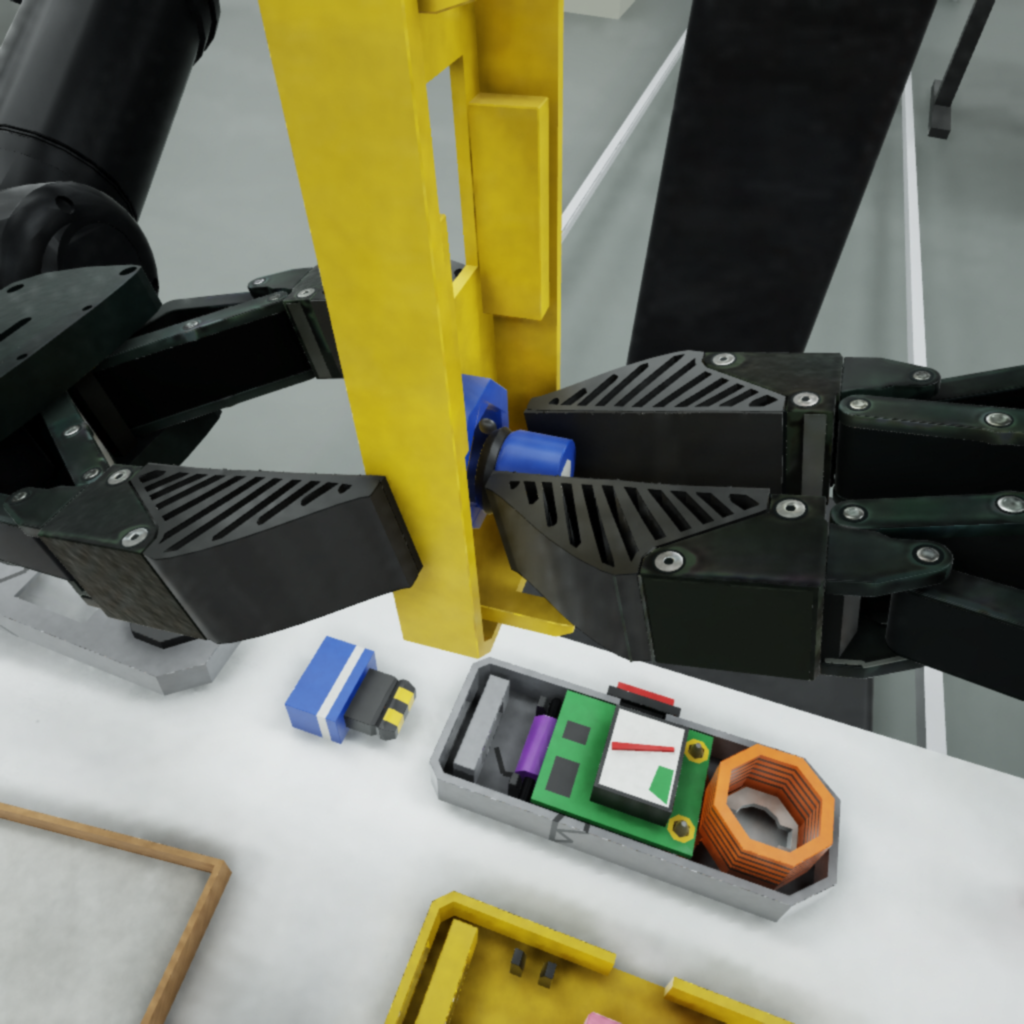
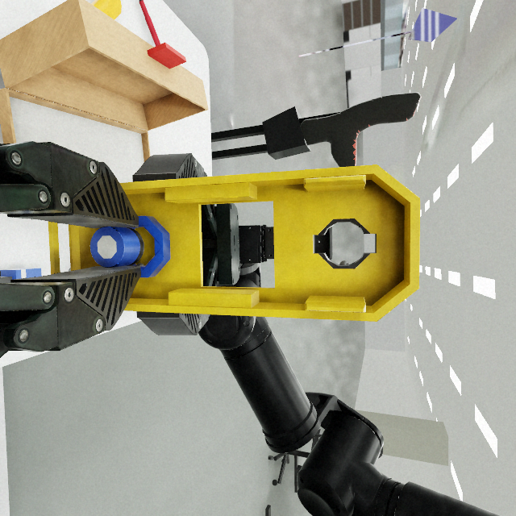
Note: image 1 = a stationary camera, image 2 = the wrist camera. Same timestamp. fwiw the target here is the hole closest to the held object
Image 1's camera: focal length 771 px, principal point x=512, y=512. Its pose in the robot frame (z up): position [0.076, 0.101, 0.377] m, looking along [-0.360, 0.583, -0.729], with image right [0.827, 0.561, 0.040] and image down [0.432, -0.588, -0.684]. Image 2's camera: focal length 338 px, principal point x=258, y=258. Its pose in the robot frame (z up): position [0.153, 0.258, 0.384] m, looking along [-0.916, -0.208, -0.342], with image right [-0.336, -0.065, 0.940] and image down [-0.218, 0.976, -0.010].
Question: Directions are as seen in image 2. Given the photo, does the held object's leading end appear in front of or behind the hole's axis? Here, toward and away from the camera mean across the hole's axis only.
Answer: Behind

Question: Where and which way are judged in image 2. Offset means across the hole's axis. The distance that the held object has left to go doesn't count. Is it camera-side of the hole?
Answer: No.

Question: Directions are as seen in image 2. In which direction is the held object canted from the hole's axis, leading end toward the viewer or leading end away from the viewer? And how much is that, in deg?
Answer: 1 deg toward
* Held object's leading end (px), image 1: x=487, y=468
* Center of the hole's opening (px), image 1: x=485, y=457
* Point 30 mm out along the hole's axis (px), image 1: x=605, y=479
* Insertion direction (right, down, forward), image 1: [-0.95, -0.19, 0.24]
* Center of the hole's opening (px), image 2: x=135, y=246
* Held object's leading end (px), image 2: x=130, y=246
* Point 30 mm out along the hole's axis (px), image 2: x=99, y=248
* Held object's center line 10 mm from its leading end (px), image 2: x=118, y=246
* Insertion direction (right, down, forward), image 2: [0.26, -0.06, 0.96]
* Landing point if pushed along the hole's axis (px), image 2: x=130, y=246
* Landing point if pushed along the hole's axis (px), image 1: x=485, y=468
